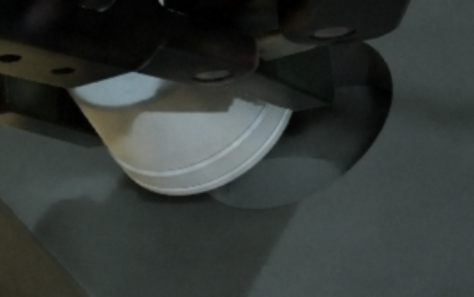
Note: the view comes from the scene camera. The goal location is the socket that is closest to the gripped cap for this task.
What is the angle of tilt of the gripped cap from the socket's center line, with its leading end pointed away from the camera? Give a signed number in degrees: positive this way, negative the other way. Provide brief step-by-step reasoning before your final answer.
Leading end at [204, 110]
10 mm back along its center line: [177, 76]
If it were straight, that would be at [174, 72]
The difference has a component of 4.5 px towards the camera
At about 3.8 px/mm, that's 4.5 / 3.8 = 1.2 mm
Its back end leans asin(1.2 / 10) = 7° that way, so its leading end points away from the camera
Answer: +7
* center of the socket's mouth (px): [288, 119]
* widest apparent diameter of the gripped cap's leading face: 201 px
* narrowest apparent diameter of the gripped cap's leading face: 143 px
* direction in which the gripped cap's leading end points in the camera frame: [0.52, 0.48, 0.71]
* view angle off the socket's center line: 48°
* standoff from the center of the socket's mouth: 9.9 mm
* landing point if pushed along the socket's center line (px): [231, 146]
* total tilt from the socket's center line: 7°
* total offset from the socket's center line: 10.6 mm
